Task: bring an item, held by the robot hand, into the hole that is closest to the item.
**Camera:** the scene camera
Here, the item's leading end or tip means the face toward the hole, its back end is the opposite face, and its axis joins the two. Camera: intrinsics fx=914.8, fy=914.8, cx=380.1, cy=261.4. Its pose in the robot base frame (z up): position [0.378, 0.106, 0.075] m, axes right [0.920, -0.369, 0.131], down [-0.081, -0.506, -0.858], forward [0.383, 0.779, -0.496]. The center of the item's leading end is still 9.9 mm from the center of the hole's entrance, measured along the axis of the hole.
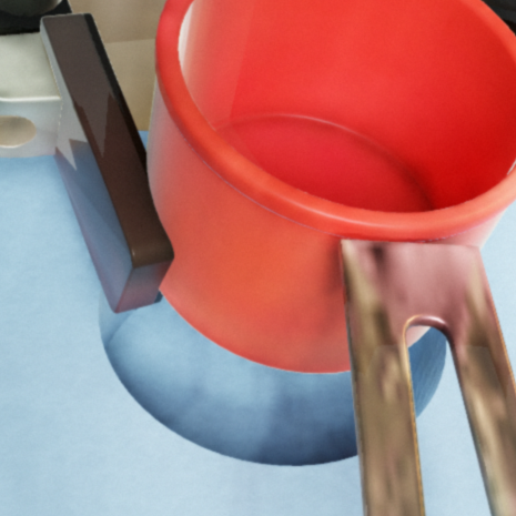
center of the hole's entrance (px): (280, 311)
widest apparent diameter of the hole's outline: 351 px
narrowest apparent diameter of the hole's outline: 270 px
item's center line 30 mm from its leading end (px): (350, 99)
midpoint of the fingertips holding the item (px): (320, 249)
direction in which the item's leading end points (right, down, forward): [-0.28, 0.55, 0.78]
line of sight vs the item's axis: 38°
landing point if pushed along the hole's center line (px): (291, 275)

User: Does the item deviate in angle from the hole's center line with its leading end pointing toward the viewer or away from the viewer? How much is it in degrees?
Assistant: away, 7°

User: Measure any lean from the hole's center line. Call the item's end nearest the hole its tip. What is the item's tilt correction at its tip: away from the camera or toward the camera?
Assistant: The tip needs 7° toward the camera.

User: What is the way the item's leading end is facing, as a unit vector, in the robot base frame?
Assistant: [0.00, 0.43, -0.90]

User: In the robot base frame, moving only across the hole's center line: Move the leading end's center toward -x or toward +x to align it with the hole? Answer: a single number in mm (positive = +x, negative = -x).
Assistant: -3.7

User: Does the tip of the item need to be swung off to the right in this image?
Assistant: Yes.

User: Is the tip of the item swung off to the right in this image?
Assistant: No.

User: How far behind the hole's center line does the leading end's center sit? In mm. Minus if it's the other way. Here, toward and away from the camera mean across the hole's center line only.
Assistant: 8.0

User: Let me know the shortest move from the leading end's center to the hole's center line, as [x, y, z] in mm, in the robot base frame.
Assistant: [-3.7, -6.7, -2.1]
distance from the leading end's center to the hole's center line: 8.0 mm
